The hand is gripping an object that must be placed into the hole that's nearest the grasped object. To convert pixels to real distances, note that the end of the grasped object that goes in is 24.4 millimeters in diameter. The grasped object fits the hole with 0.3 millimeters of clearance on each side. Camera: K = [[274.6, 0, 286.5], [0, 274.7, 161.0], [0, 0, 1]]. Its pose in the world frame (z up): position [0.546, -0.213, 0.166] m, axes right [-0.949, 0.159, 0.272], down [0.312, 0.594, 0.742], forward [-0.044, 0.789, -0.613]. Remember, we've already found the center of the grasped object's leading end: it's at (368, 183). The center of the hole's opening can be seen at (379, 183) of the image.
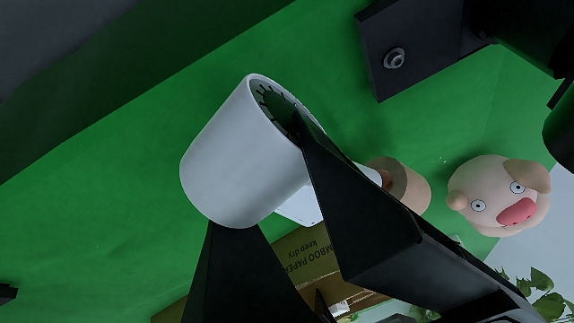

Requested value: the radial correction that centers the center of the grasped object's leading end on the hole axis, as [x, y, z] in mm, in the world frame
[-2.4, -1.9, -2.3]

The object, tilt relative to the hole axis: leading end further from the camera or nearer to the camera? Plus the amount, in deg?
Further, 9°

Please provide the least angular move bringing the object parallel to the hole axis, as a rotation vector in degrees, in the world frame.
[7, 5, 2]

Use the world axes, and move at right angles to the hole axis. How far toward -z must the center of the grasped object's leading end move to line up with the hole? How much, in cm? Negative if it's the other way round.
0.23
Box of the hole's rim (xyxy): [366, 169, 392, 197]
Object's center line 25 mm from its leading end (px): (355, 179)
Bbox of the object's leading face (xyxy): [355, 168, 382, 197]
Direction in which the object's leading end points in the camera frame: [0.63, 0.18, 0.75]
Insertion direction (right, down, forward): [0.71, 0.28, 0.65]
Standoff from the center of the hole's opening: 1.58 cm
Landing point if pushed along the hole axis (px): (377, 187)
